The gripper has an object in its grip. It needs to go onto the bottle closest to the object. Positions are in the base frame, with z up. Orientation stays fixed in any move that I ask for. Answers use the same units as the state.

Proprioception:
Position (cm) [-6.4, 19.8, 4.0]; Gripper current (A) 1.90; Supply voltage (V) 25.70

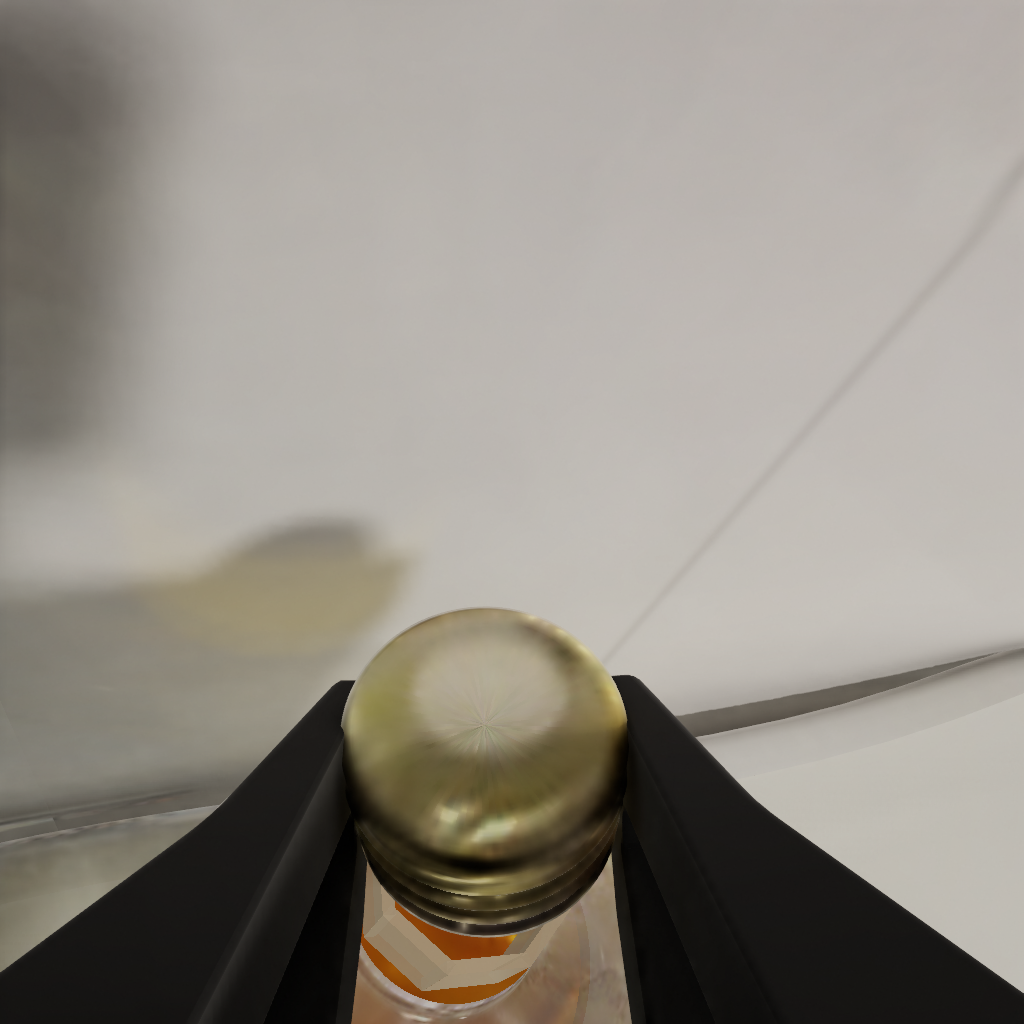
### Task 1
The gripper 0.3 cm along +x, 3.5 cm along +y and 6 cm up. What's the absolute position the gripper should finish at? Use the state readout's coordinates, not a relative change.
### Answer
[-6.1, 23.3, 10.0]

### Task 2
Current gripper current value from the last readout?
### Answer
1.90 A
